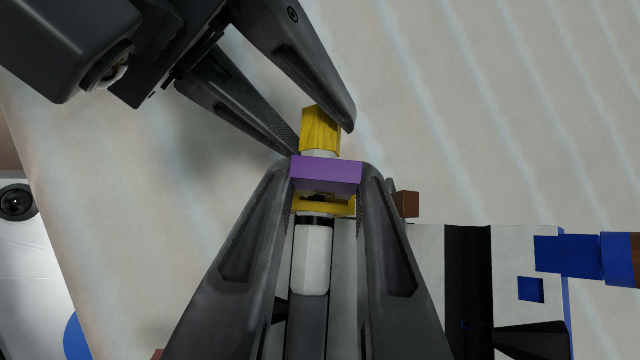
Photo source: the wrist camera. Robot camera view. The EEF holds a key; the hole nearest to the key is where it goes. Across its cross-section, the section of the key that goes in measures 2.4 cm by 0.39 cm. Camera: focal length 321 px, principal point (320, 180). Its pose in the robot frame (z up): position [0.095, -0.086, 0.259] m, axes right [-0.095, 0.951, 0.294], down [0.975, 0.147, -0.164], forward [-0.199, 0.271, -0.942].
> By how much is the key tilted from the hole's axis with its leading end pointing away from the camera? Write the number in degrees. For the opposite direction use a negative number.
14.5
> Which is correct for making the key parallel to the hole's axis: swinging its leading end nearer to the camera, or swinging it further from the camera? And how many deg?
14.5 degrees nearer
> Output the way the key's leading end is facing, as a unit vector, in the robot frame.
[0.04, 0.30, -0.95]
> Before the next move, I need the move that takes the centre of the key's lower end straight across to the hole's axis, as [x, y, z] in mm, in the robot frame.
[0.2, 2.0, 0.0]
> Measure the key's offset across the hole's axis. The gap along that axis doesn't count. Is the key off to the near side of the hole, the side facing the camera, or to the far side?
near
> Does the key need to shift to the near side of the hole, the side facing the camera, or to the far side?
far
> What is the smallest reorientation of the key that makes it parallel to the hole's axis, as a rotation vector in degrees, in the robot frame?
[-18, 2, 0]
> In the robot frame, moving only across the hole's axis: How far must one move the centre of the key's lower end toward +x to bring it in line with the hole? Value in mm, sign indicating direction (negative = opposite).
0.2
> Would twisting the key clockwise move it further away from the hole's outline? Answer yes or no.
Yes
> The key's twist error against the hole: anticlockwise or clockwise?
The twist error is clockwise.
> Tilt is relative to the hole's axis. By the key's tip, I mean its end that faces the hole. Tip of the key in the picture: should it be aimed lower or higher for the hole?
higher
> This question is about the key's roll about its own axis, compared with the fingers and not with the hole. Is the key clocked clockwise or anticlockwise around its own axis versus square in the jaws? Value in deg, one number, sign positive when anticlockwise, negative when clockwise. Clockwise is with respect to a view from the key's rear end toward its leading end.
-1.3
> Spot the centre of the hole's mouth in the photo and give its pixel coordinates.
(324, 196)
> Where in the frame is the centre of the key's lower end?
(324, 194)
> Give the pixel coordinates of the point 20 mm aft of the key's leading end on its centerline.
(324, 184)
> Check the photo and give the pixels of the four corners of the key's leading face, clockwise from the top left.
(300, 189), (349, 194), (348, 199), (299, 194)
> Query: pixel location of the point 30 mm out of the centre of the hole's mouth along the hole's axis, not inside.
(348, 188)
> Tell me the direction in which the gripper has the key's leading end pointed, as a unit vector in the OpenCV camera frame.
[0.00, 0.24, 0.97]
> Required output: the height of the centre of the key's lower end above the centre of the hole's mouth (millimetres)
6.0
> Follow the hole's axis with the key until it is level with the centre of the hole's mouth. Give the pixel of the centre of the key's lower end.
(320, 196)
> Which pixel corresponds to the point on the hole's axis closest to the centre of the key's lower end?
(328, 195)
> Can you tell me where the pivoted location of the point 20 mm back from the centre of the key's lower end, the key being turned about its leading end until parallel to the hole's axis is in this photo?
(339, 188)
